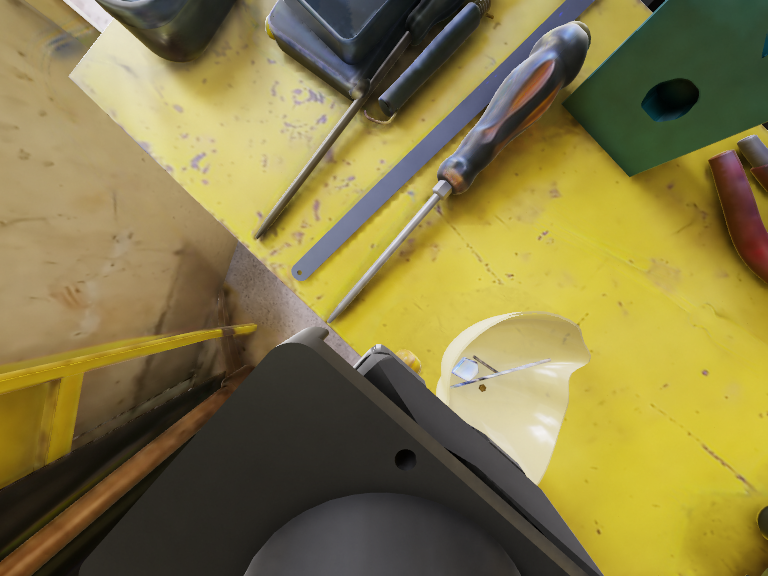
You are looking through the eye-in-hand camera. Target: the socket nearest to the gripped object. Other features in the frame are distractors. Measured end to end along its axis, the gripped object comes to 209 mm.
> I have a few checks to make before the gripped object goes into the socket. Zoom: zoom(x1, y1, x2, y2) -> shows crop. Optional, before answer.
zoom(338, 0, 768, 430)
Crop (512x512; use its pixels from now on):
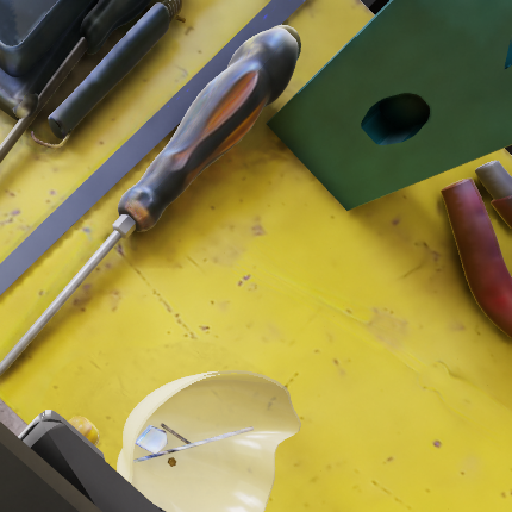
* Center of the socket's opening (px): (392, 120)
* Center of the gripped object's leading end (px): (91, 423)
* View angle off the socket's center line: 38.8°
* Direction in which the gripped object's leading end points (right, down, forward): [0.66, -0.75, -0.05]
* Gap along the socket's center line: 201.2 mm
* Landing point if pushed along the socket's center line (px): (402, 126)
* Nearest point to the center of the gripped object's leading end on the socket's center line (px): (84, 416)
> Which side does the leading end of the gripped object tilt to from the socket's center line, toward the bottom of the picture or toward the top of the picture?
Up
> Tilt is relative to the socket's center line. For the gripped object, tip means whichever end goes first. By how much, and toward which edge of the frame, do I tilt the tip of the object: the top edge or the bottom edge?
4.3° toward the bottom edge
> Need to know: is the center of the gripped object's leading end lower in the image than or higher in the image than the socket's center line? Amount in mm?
Lower, 4.8 mm
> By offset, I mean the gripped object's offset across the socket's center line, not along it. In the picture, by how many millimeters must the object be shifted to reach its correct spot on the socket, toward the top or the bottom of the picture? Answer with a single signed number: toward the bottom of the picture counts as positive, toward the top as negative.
-4.8 mm
